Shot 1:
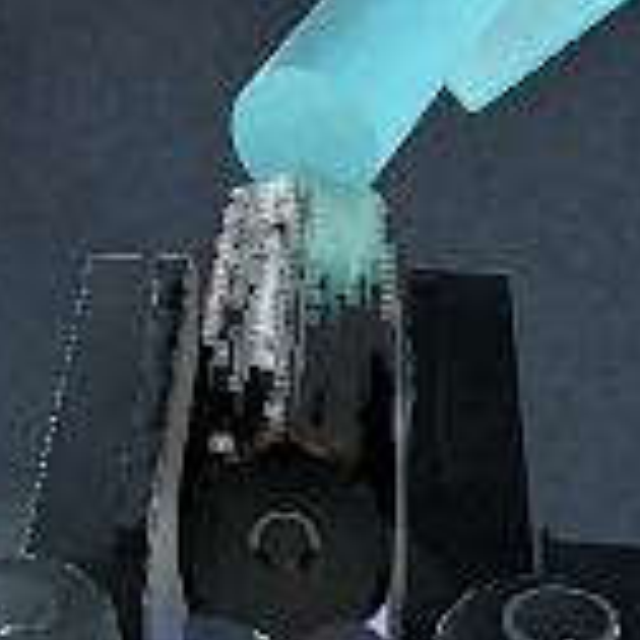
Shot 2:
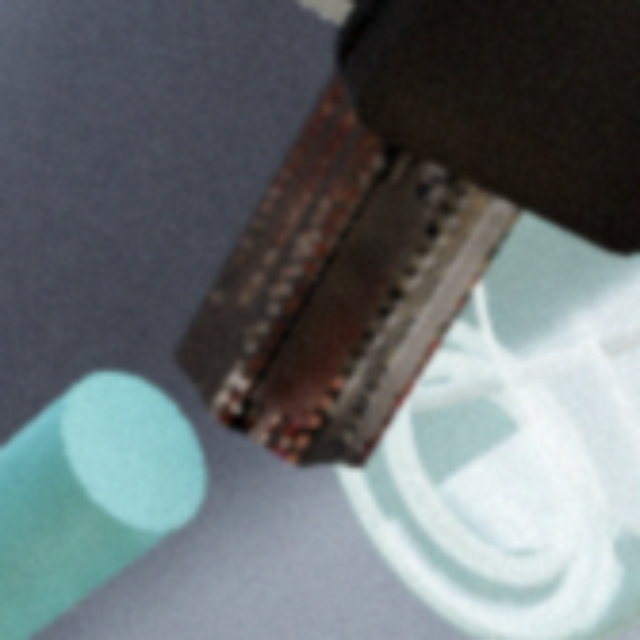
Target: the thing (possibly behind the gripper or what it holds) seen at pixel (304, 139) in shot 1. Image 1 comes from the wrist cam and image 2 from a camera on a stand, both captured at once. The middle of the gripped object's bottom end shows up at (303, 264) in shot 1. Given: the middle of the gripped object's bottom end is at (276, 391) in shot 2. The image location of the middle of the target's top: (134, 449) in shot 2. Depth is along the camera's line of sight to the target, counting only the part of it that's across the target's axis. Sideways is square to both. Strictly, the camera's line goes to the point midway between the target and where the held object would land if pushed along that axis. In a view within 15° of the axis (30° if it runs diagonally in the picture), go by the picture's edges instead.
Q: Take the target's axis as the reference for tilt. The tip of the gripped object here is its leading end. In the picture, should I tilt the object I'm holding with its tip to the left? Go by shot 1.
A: No
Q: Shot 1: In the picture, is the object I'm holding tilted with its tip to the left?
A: Yes
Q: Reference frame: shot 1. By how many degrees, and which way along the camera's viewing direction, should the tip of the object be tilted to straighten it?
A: 18° toward the camera
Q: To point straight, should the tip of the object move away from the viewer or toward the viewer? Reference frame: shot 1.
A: toward
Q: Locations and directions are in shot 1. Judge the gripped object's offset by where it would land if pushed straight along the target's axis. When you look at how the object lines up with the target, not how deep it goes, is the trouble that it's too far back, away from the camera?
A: Yes
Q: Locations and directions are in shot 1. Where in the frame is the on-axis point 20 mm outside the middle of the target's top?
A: (203, 266)
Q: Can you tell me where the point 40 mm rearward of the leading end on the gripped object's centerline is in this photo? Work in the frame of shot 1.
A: (286, 507)
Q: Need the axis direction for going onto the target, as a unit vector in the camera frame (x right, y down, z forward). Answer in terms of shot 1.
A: [0.34, -0.47, 0.81]
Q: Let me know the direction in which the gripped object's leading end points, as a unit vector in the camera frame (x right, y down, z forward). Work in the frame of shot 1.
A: [0.02, -0.36, 0.93]
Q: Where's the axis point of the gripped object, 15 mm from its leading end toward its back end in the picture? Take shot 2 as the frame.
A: (380, 217)
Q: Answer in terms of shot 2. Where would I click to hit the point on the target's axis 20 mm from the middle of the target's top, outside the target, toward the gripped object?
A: (314, 306)
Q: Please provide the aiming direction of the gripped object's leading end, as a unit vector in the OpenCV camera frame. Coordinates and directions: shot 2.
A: [-0.42, 0.83, 0.37]
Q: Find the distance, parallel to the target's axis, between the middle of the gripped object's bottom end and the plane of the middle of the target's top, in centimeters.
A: 0.82 cm
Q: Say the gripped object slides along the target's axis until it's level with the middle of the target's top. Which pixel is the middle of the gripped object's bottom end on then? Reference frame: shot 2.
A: (205, 446)
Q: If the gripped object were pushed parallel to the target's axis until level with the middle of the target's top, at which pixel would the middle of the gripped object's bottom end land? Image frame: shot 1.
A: (342, 212)
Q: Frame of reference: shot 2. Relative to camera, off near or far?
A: Far
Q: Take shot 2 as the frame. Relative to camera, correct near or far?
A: Near
